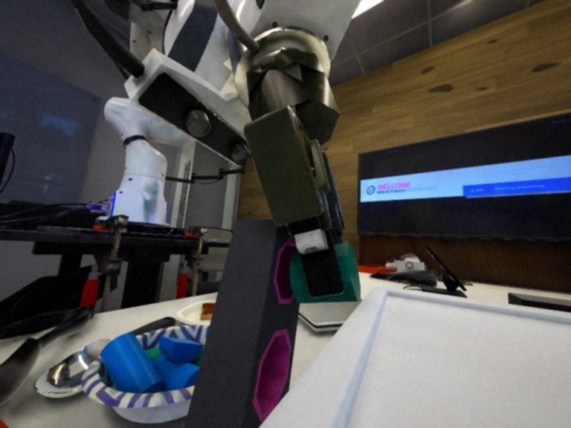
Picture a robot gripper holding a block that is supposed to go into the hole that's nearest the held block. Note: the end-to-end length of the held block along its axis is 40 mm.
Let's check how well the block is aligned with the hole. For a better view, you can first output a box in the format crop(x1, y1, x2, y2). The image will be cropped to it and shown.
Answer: crop(260, 220, 380, 340)
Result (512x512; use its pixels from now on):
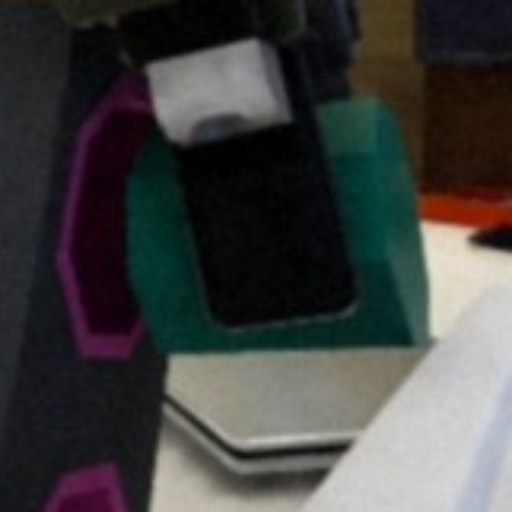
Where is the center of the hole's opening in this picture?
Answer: (127, 214)
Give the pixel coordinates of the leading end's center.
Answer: (171, 240)
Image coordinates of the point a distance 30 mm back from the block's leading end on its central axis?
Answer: (342, 226)
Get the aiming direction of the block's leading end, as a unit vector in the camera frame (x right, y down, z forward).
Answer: [-0.90, 0.20, 0.40]
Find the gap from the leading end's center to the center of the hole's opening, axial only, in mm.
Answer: 7.8 mm
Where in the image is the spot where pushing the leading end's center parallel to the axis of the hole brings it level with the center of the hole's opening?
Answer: (130, 235)
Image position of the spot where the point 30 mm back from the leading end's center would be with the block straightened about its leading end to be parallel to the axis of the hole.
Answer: (344, 265)
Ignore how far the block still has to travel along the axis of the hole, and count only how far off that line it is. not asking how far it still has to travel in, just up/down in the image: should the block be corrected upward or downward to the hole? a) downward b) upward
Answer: b
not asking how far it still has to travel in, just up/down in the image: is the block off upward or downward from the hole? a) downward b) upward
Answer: a
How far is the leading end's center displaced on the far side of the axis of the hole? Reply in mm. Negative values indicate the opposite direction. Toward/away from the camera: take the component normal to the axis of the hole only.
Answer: 2.6
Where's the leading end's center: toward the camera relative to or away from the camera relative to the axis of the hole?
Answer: away
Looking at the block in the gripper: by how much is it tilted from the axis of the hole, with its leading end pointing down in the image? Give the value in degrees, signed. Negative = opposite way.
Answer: 11
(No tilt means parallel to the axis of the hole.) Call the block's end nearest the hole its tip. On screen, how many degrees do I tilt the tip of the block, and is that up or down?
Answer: 11°, up
